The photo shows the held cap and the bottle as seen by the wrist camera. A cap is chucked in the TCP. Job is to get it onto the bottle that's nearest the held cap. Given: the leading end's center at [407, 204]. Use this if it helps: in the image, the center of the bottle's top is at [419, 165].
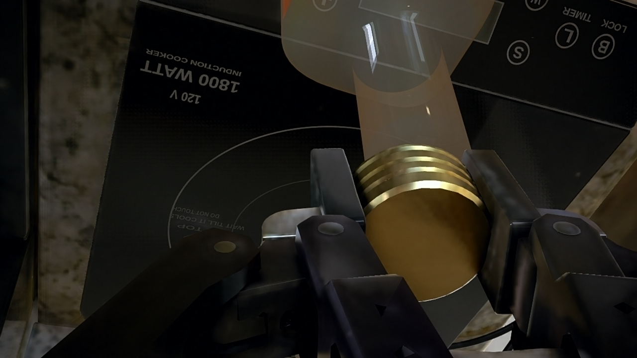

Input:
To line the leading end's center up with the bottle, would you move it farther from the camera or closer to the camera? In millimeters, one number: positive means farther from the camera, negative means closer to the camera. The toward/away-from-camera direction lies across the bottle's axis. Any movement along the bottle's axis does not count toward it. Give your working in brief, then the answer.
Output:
Leading end at [407, 204], bottle at [419, 165]
Gap along the axis ≈ 9.1 mm
Pushed straight on, it lands at [402, 175]
Its miss has a component of 6.6 px farther from the camera
Scale that way ≈ 3.02 px/mm
Offset = 6.6 / 3.02 = 2.2 mm
So: -2.2
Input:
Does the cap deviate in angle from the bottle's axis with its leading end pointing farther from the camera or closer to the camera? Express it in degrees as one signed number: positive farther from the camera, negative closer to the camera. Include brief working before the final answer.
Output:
Leading end at [407, 204]
10 mm back along its center line: [415, 229]
If it were straight, that would be at [413, 237]
The difference has a component of 6.9 px closer to the camera
At about 3.0 px/mm, that's 6.9 / 3.0 = 2.3 mm
Its tail end leans asin(2.3 / 10) = 13° that way, so its leading end points farther from the camera
So: +13
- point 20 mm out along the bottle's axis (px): [432, 230]
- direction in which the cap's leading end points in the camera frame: [-0.07, -0.51, 0.86]
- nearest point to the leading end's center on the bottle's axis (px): [425, 193]
